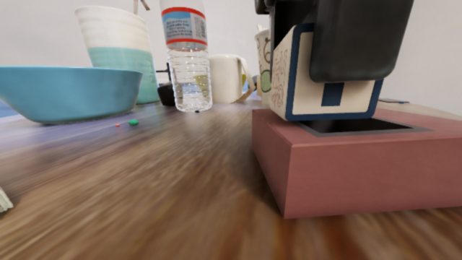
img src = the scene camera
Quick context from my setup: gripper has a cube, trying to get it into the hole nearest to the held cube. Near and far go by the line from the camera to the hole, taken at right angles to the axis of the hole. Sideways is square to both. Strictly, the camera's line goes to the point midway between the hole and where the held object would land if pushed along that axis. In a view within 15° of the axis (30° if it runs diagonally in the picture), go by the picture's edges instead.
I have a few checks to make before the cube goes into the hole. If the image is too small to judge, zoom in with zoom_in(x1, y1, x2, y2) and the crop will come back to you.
zoom_in(202, 0, 462, 260)
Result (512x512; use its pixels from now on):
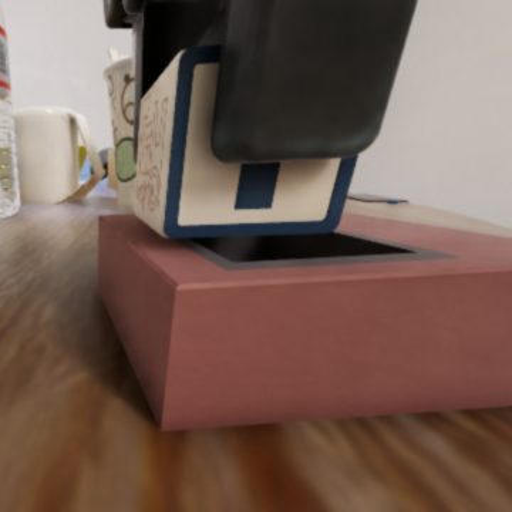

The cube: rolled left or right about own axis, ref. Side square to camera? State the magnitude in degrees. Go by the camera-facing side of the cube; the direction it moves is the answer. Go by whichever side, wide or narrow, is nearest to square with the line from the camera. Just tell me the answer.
25° right

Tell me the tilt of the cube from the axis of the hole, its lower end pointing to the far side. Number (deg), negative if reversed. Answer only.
-1

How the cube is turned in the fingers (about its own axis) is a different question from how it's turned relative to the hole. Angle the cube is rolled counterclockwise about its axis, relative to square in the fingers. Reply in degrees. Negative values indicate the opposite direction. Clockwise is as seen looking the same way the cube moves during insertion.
-8

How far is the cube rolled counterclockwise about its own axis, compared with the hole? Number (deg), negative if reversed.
-6

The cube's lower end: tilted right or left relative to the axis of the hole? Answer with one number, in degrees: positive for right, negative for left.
1
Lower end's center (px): (210, 222)
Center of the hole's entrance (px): (257, 234)
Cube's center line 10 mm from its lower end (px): (215, 177)
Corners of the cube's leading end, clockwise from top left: (130, 215), (240, 211), (342, 234), (162, 239)
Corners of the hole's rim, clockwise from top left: (156, 223), (271, 217), (423, 252), (233, 262)
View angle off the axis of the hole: 77°
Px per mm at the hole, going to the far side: 1.0
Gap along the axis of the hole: 2 mm
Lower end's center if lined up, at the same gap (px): (259, 225)
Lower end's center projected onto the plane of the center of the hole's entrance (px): (209, 230)
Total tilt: 2°
